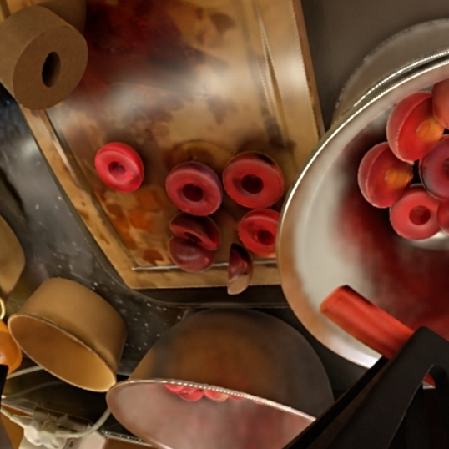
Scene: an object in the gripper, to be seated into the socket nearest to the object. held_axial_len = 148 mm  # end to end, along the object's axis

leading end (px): (327, 296)
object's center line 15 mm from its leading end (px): (365, 322)
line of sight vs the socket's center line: 39°

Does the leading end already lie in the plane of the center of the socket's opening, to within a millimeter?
no
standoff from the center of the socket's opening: 148.0 mm
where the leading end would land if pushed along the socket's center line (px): (59, 77)

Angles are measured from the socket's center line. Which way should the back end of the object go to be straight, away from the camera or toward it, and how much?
Toward the camera, 10 degrees.

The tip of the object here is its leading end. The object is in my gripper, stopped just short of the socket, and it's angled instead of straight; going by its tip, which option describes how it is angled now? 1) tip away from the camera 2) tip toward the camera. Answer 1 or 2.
2

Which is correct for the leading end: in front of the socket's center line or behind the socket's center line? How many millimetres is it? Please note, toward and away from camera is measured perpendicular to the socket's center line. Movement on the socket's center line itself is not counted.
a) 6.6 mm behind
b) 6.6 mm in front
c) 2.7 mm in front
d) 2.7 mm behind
a
